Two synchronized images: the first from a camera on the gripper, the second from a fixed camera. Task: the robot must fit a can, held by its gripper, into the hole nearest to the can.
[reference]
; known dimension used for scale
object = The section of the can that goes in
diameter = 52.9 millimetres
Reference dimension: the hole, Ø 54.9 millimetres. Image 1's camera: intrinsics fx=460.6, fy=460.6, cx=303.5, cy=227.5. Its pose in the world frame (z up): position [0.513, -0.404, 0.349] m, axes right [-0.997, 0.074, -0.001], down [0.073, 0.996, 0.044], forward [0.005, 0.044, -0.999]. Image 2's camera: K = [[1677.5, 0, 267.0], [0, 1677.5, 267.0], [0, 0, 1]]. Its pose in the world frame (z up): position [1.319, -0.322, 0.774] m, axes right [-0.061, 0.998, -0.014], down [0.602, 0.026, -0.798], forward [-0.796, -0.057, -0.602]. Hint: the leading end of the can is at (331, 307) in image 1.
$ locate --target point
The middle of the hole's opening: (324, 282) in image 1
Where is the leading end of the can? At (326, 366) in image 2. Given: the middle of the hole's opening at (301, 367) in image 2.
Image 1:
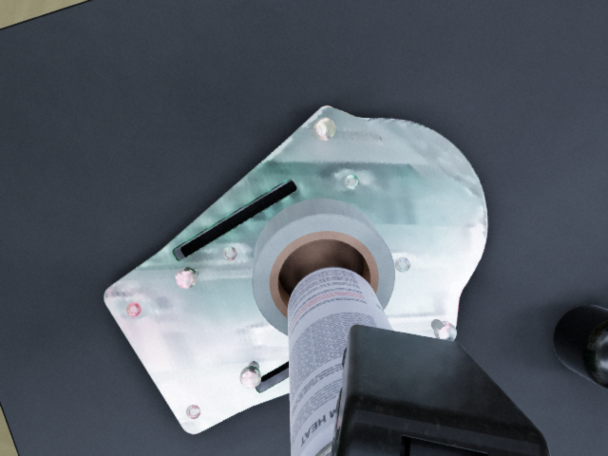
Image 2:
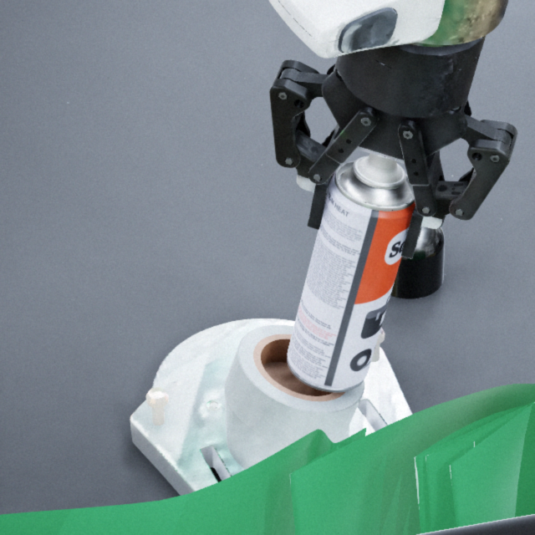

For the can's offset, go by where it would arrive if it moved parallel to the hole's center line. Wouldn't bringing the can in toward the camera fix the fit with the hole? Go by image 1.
Yes
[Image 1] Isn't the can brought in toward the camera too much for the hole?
No
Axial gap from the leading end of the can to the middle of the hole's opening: 3.4 mm
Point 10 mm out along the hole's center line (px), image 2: (306, 355)
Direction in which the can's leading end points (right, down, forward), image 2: [-0.19, 0.79, 0.58]
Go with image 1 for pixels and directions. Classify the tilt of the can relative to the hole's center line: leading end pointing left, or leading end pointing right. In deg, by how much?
0°
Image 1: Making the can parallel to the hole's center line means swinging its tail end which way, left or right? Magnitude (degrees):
0°
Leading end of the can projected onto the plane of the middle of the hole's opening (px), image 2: (324, 370)
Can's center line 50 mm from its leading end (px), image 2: (343, 305)
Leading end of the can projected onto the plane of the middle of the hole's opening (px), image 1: (331, 304)
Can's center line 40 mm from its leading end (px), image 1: (339, 339)
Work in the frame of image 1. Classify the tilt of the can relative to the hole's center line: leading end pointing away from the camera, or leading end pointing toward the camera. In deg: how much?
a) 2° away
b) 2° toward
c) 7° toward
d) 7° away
d
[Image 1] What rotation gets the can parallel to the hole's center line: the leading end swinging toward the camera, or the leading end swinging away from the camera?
Toward
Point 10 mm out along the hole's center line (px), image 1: (326, 290)
